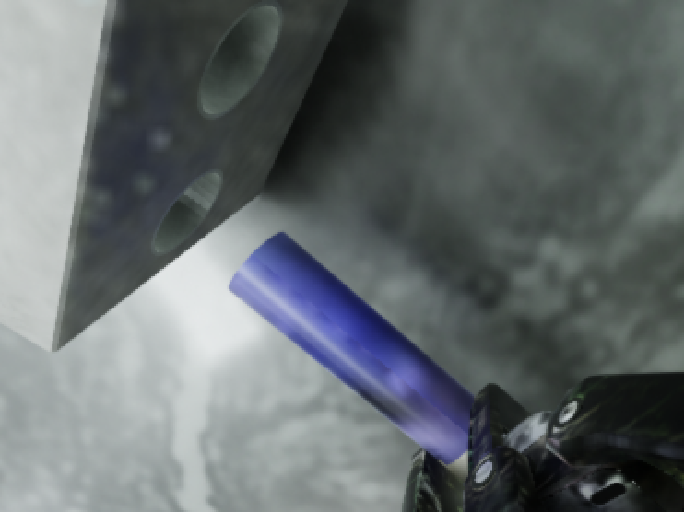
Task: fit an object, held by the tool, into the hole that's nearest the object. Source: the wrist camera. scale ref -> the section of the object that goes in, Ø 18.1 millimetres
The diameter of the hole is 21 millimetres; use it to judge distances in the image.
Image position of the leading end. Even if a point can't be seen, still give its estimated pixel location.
(255, 260)

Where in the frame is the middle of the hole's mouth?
(188, 213)

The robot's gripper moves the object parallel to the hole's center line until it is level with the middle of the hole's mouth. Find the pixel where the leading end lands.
(188, 212)

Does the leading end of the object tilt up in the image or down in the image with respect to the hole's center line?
up

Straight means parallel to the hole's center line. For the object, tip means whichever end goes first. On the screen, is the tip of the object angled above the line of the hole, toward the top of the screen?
Yes

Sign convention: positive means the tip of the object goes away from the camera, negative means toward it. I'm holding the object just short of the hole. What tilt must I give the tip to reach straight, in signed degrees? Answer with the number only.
-4

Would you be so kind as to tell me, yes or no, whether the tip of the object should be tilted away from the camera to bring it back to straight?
No
